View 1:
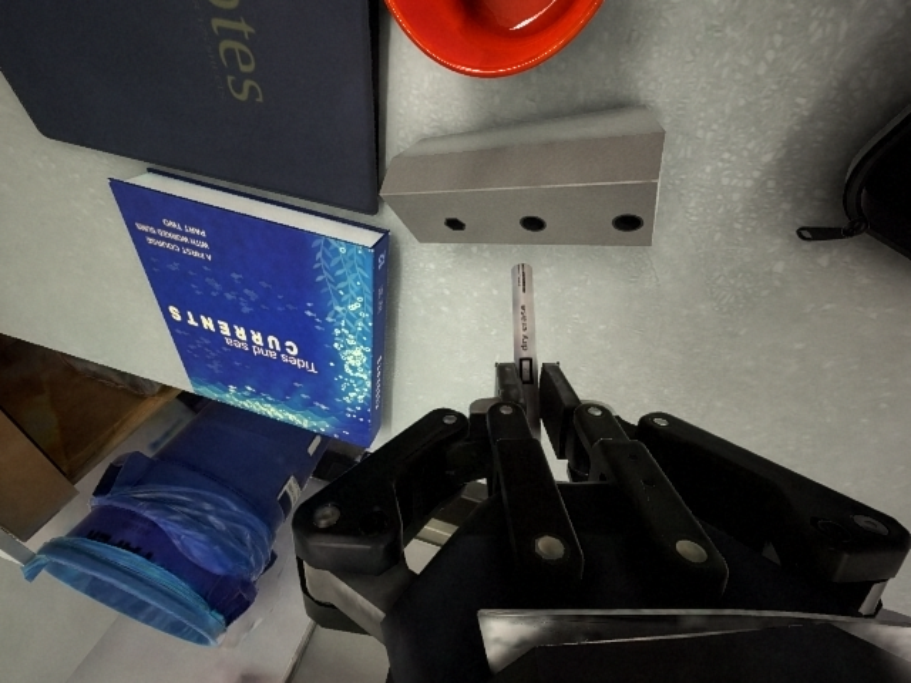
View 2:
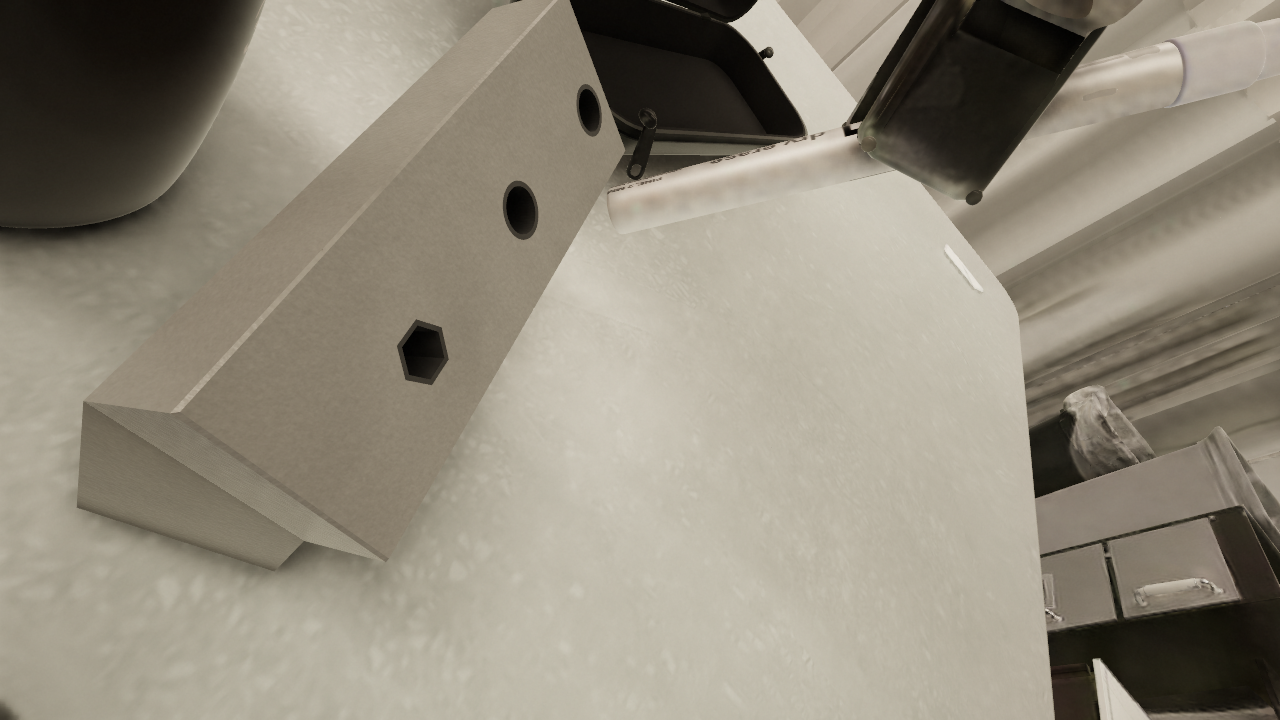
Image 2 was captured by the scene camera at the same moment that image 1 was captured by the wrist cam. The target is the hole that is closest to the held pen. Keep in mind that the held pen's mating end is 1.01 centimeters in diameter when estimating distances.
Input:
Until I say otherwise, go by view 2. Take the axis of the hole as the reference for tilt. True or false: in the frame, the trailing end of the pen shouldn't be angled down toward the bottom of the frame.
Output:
False
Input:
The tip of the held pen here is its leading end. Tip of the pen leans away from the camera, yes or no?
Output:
No
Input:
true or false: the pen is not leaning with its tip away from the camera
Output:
true
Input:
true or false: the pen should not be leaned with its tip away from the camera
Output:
false
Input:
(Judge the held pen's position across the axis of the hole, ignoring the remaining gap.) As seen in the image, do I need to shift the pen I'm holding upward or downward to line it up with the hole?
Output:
upward
